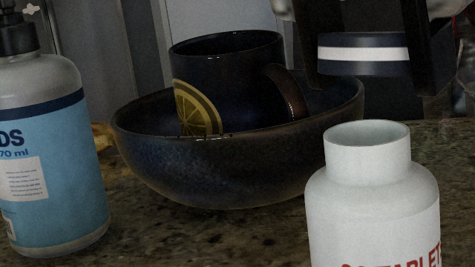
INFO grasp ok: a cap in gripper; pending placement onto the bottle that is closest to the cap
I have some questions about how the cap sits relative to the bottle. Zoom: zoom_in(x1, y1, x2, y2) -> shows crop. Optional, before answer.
zoom_in(280, 10, 460, 190)
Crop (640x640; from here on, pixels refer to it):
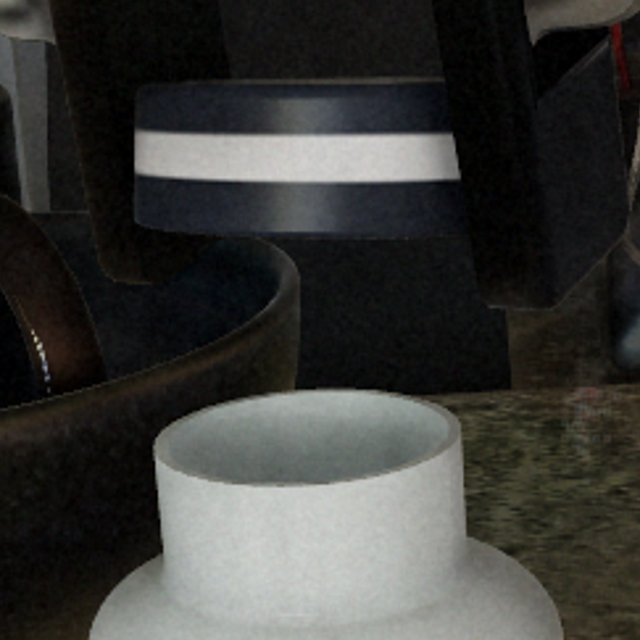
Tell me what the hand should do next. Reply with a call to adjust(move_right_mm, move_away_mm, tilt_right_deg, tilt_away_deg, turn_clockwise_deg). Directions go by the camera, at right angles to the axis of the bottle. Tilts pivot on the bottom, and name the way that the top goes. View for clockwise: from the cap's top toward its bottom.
adjust(-3.8, -2.8, -5, -8, 0)
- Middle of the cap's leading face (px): (328, 222)
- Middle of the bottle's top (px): (304, 434)
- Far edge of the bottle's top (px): (303, 390)
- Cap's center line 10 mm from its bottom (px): (331, 124)
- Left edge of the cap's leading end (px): (133, 222)
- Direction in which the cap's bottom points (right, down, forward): [0.01, 0.98, 0.18]
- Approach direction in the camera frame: [0.13, 0.95, 0.30]
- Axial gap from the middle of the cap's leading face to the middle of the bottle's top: 21.9 mm
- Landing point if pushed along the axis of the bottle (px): (341, 424)
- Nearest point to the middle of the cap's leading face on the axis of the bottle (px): (290, 232)
